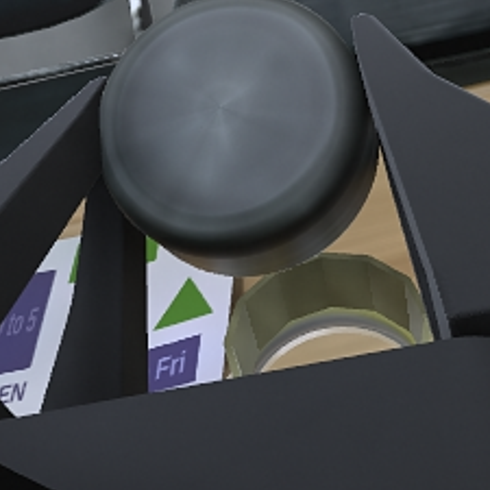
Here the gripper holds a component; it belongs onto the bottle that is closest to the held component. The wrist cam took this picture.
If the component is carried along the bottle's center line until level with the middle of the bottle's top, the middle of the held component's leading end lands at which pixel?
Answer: (283, 277)
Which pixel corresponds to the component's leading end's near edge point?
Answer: (290, 270)
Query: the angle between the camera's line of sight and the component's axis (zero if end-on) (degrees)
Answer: 24
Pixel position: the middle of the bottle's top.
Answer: (325, 329)
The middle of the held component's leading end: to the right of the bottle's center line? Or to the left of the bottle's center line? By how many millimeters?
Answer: 5.1 mm left
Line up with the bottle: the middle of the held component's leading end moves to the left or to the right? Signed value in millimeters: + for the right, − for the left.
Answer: 5.1
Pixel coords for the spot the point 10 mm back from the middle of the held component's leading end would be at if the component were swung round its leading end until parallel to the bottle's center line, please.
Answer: (239, 100)
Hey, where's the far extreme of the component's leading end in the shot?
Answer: (217, 43)
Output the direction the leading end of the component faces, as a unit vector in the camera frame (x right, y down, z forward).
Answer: [0.23, 0.39, 0.89]
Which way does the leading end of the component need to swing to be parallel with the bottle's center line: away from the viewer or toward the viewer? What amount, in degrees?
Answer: 29° toward
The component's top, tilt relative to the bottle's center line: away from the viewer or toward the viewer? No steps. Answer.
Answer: toward
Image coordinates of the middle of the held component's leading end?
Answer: (251, 148)
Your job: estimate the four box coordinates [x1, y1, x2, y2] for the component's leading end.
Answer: [131, 34, 380, 278]
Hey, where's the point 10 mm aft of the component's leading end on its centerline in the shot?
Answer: (235, 127)
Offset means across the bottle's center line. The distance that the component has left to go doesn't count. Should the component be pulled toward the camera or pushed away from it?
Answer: pulled
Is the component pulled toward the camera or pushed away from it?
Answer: pushed
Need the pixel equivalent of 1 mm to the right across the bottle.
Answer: 5.9
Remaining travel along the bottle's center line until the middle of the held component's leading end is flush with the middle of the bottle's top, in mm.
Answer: 31.0 mm
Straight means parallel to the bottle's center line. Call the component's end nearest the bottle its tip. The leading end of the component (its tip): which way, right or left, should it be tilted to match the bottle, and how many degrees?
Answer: Left, 8°
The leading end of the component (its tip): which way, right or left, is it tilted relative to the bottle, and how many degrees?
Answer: Right, 8°
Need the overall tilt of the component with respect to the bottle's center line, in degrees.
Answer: 30
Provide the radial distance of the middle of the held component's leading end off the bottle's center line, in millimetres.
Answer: 14.7
